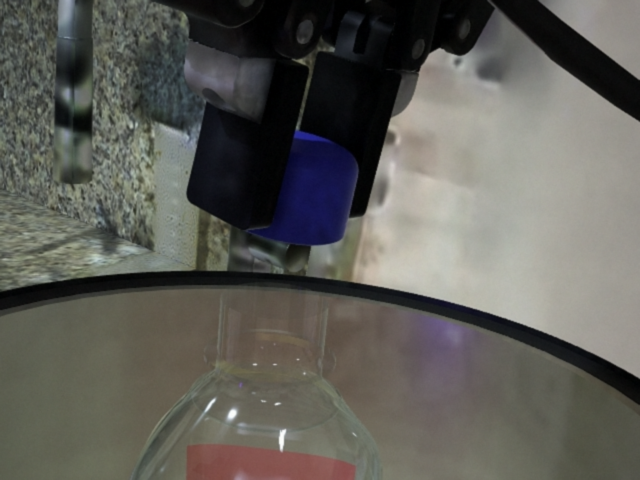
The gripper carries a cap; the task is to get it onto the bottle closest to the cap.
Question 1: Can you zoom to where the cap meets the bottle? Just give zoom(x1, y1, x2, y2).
zoom(100, 90, 400, 390)
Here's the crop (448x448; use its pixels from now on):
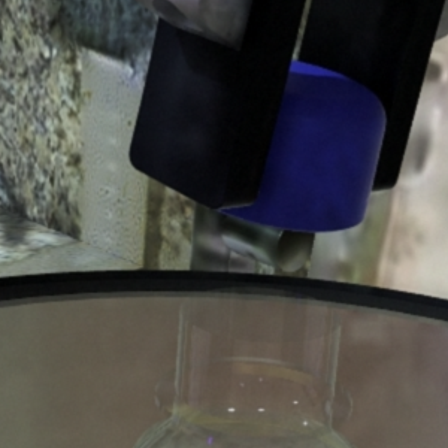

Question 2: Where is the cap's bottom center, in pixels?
(270, 195)

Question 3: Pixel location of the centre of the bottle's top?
(260, 313)

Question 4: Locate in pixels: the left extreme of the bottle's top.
(179, 306)

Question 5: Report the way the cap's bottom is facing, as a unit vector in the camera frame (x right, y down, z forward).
[-0.22, 0.92, 0.32]

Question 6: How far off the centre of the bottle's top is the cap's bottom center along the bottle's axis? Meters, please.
0.016 m

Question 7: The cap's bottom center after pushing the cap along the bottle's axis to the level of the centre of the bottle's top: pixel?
(263, 290)

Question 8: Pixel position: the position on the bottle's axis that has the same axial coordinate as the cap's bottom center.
(269, 214)

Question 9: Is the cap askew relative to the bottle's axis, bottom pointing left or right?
Left

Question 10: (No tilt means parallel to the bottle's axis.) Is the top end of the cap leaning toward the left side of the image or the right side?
Right side

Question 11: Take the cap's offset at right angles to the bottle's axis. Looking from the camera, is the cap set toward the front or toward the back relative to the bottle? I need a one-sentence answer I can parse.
It is set toward the back.

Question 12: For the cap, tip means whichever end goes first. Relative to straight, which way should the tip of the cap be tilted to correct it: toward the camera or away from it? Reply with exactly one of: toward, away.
toward

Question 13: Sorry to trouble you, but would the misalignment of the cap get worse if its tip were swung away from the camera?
Yes

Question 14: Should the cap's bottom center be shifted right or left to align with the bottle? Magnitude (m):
0.000 m
